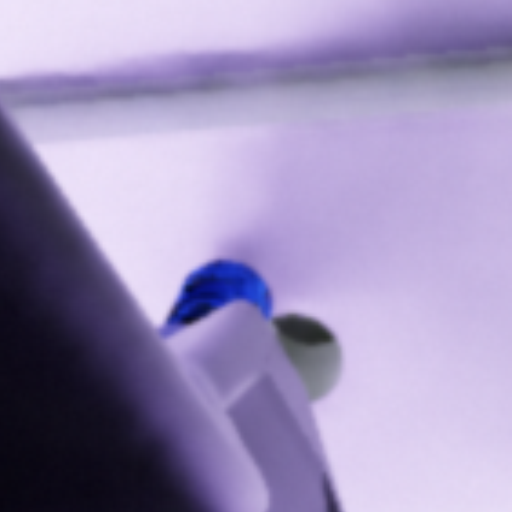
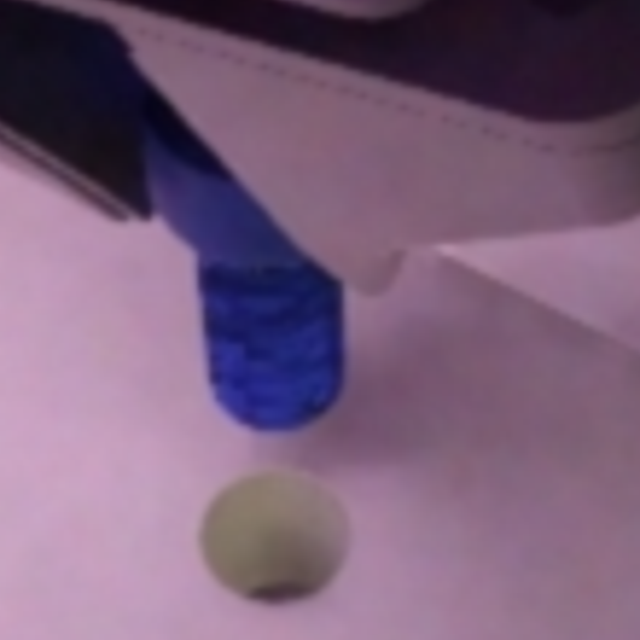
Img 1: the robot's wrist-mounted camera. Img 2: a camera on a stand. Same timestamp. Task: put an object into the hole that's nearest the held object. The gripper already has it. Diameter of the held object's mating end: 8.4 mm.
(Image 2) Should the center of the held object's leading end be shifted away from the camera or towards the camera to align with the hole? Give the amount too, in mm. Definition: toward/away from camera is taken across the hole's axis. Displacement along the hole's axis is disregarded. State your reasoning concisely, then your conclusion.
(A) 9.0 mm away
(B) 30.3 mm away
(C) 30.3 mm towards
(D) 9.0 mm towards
Image 2: leading end at (277, 372), hole at (276, 534)
Image 1: leading end at (226, 301), hole at (293, 360)
Let g be the gap along the axis, d the offset away from image 2's camera, and s the offset to the right in image 2
s ≈ 0.7 mm
In image 2 it looks 9.7 mm out along the axis: 0.5 g + 0.87 d = 9.7
In image 1 it looks -3.4 mm out along the axis: 0.42 g - 0.49 d - 0.76 s = -3.4
Solving: g = 3.7 mm, d = 9.0 mm
=> D

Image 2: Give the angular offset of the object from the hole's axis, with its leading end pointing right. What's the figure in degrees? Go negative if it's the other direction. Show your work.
Leading end at (277, 372)
10 mm back along its center line: (270, 278)
If it were straight, that would be at (271, 278)
The difference has a component of 0.5 px left
At about 17.37 px/mm, that's 0.5 / 17.37 = 0.0 mm
Its tail end leans asin(0.0 / 10) = 0° that way
=> 0

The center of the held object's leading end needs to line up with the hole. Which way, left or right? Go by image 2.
Left
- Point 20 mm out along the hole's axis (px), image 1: (264, 459)
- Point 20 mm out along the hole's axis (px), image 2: (263, 352)
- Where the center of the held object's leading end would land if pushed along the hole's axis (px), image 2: (279, 405)
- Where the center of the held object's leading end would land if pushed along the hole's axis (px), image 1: (233, 286)
